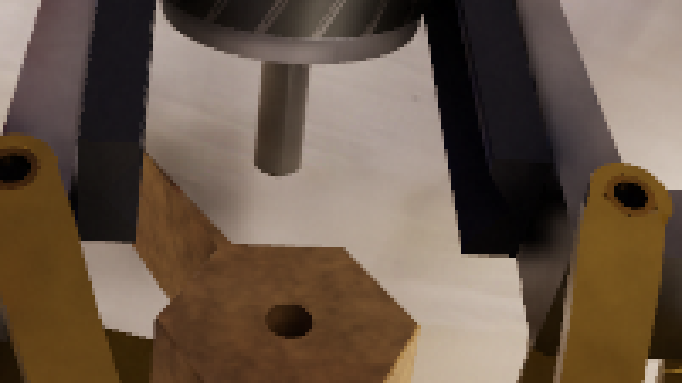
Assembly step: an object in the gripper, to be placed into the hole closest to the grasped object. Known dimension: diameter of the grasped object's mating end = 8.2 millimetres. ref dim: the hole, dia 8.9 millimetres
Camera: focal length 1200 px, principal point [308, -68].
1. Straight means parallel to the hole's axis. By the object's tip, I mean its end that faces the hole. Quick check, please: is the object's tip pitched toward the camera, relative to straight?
Yes
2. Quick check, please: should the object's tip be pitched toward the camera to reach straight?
No
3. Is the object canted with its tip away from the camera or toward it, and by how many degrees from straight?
Tip toward the camera, 7°
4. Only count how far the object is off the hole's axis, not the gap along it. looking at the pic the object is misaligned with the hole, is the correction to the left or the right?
to the right
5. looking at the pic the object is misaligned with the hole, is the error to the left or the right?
to the left
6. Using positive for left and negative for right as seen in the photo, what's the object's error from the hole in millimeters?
+5 mm
